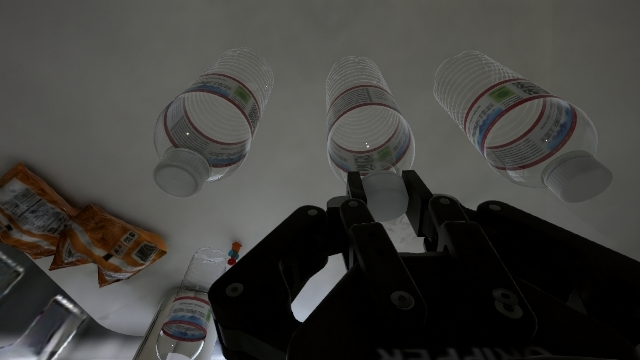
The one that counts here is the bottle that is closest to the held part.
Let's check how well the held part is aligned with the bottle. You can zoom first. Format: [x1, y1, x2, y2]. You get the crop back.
[330, 90, 440, 200]
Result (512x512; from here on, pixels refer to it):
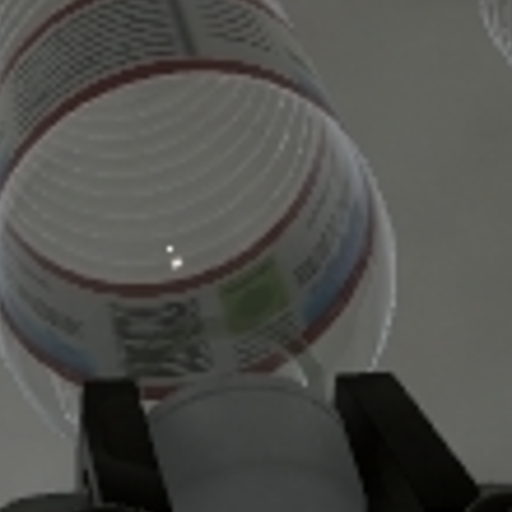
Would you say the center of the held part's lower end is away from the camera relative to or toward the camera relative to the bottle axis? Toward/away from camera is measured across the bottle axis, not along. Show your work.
Leading end at (232, 459), bottle at (219, 409)
Gap along the axis ≈ 16.3 mm
Pushed straight on, it lands at (213, 383)
Its miss has a component of 26.8 px toward the camera
Scale that way ≈ 5.7 px/mm
Offset = 26.8 / 5.7 = 4.7 mm
=> Toward
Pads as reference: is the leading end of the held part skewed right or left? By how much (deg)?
0 deg
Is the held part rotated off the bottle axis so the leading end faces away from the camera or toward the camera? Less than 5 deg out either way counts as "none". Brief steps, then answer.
If it were straight, the held part would be seen about 41° from end-on
It's seen about 43° from end-on
Its tail end leans 43 - 41 = 2° away from the camera, so its leading end points toward the camera
=> none
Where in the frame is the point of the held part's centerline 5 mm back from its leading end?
(239, 486)
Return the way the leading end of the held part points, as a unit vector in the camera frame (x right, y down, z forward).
[0.00, -0.64, 0.77]
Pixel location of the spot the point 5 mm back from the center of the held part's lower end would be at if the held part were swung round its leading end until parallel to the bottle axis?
(239, 485)
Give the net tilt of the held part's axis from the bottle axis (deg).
2 deg
